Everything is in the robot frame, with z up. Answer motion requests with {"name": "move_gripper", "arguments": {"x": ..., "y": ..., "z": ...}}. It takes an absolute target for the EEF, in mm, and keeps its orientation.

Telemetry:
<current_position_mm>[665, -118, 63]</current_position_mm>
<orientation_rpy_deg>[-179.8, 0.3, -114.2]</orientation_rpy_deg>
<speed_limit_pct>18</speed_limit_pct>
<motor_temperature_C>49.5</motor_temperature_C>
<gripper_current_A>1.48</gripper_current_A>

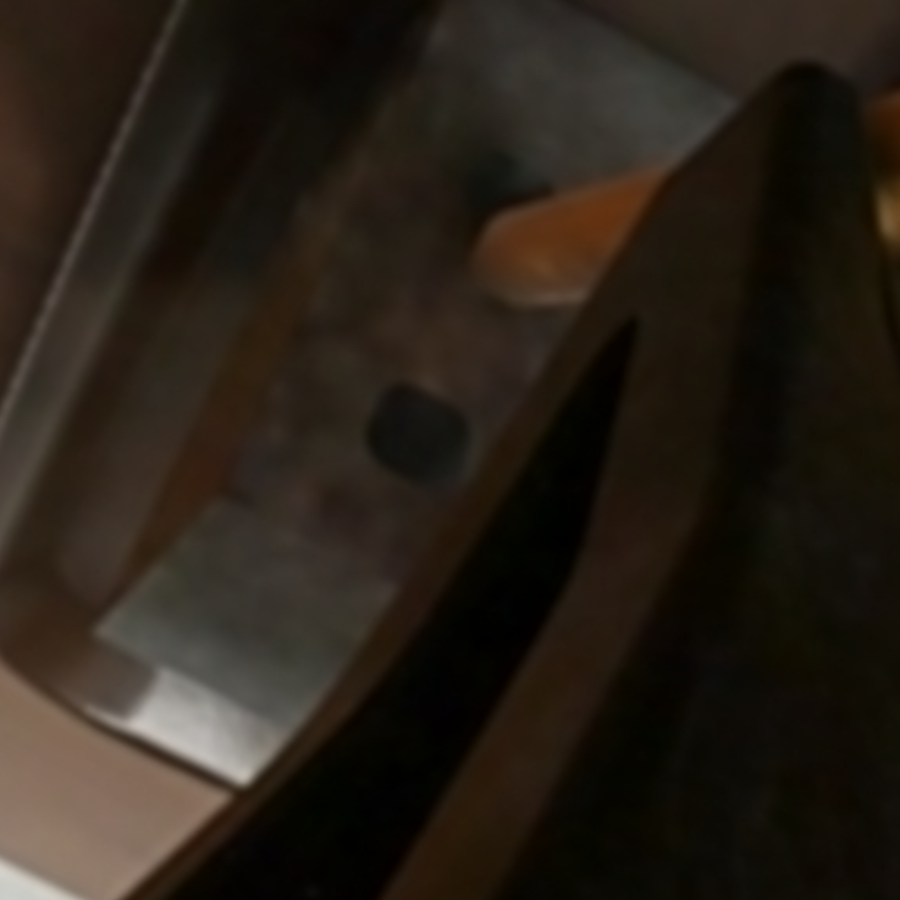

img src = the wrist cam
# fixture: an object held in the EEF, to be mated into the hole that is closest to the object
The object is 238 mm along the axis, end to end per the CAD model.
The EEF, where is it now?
[665, -118, 63]
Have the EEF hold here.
{"name": "move_gripper", "arguments": {"x": 665, "y": -118, "z": 63}}
